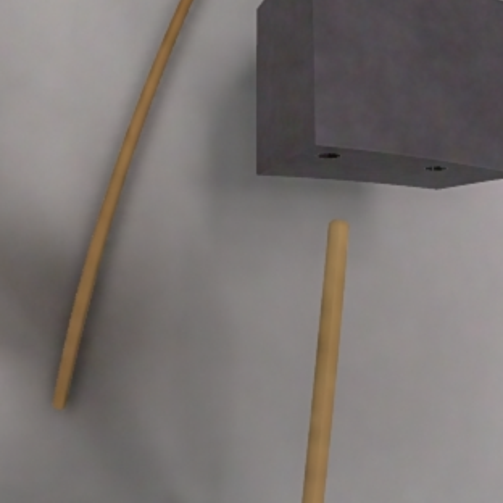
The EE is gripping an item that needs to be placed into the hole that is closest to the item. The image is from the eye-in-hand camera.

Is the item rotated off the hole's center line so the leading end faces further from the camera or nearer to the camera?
Nearer

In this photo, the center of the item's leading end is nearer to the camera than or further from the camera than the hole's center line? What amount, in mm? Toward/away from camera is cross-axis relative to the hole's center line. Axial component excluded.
Nearer, 7.0 mm

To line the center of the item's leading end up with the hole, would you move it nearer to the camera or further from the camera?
Further

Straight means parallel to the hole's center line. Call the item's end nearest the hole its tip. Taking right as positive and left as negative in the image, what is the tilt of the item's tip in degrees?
5°

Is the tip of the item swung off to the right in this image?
Yes.

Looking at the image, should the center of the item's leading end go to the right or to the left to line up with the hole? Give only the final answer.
Left

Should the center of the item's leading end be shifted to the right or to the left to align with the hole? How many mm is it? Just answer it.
Left, 2.4 mm
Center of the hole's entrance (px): [328, 155]
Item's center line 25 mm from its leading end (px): [330, 325]
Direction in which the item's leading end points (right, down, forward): [0.08, -0.97, -0.24]
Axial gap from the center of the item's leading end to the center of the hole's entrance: 16.8 mm
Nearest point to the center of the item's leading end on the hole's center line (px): [329, 222]
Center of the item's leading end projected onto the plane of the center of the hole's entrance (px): [338, 149]
